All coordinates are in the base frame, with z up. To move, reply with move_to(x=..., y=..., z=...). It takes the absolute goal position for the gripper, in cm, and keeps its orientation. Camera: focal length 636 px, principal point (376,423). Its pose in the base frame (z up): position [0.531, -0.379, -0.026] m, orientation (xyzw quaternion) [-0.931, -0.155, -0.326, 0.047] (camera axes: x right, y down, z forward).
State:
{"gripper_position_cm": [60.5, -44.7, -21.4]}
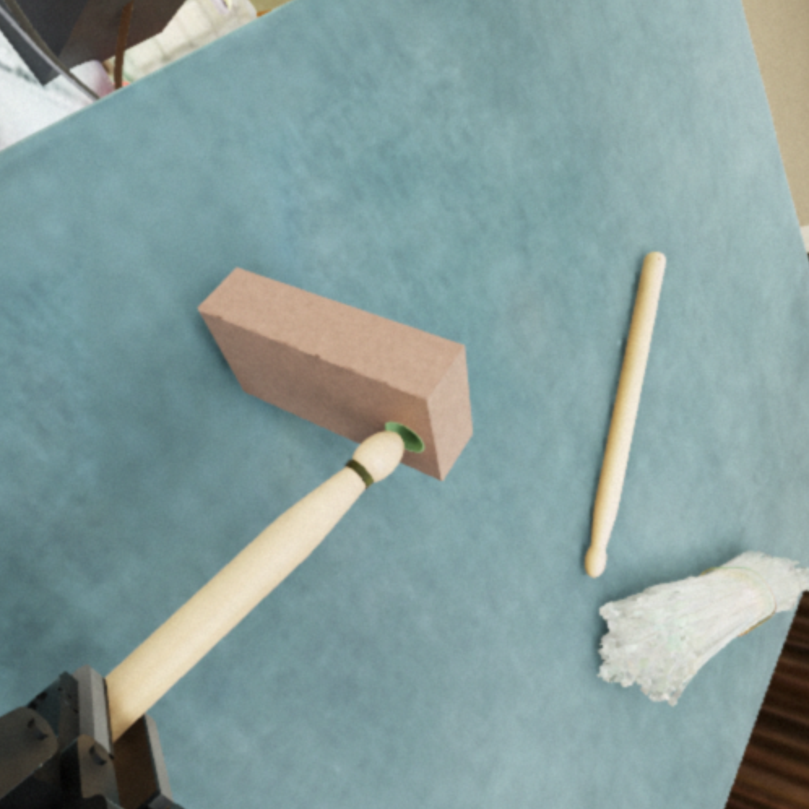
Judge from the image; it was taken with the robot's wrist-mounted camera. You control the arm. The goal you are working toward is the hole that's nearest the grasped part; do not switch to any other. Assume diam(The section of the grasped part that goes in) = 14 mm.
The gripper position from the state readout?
[60.5, -44.7, -21.4]
